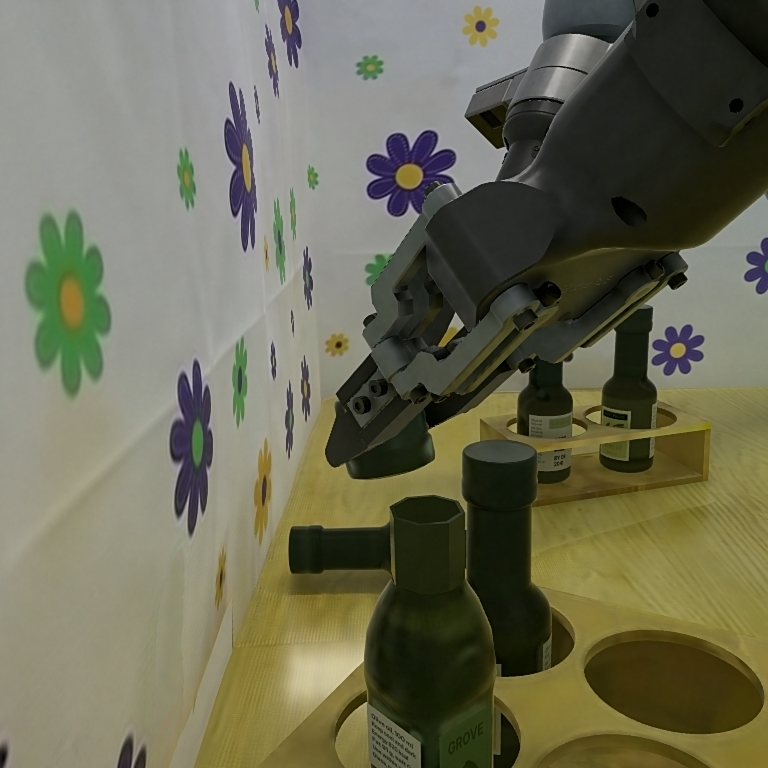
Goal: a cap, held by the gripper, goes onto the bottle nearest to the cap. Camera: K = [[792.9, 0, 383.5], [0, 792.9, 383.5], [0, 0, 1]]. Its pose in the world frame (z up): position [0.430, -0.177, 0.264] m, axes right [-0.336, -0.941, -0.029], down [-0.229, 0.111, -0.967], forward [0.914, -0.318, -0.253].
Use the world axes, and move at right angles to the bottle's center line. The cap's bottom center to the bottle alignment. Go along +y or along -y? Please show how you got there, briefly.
Move right ≈ 11.4 mm, along [-0.36, -0.93, 0.00]
Move farther from the camera ≈ -10.3 mm, along [0.93, -0.36, 0.00]
y: 11.4 × -0.93 + -10.3 × -0.36 = -6.9 mm
So: -y
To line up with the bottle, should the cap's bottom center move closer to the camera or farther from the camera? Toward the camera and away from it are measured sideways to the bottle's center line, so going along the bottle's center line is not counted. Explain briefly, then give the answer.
Bottom at (393, 469), bottle at (426, 509)
Gap along the axis ≈ 10.8 mm
Pushed straight on, it lands at (393, 498)
Its miss has a component of 11.8 px farther from the camera
Scale that way ≈ 1.14 px/mm
Offset = 11.8 / 1.14 = 10.4 mm
So: Closer
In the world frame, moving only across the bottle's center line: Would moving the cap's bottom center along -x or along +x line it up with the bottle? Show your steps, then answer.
Move right ≈ 11.4 mm, along [-0.36, -0.93, 0.00]
Move farther from the camera ≈ -10.3 mm, along [0.93, -0.36, 0.00]
x: 11.4 × -0.36 + -10.3 × 0.93 = -13.7 mm
So: -x
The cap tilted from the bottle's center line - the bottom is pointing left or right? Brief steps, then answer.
Bottom at (393, 469)
10 mm back along its center line: (386, 442)
If it were straight, that would be at (392, 442)
The difference has a component of 5.6 px left
At about 2.84 px/mm, that's 5.6 / 2.84 = 2.0 mm
Its back end leans asin(2.0 / 10) = 12° that way, so its bottom points right
So: Right
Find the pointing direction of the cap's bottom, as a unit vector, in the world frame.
[-0.24, -0.12, -0.96]
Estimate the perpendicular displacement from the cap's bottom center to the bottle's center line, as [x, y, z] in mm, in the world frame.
[-13.7, -7.0, 0.0]
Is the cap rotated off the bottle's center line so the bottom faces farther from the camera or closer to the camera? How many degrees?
Closer, 11°
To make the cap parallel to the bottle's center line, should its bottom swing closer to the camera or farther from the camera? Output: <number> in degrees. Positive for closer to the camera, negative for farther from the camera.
-11
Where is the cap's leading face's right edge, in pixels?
(436, 460)
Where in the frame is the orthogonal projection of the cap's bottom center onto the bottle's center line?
(426, 479)
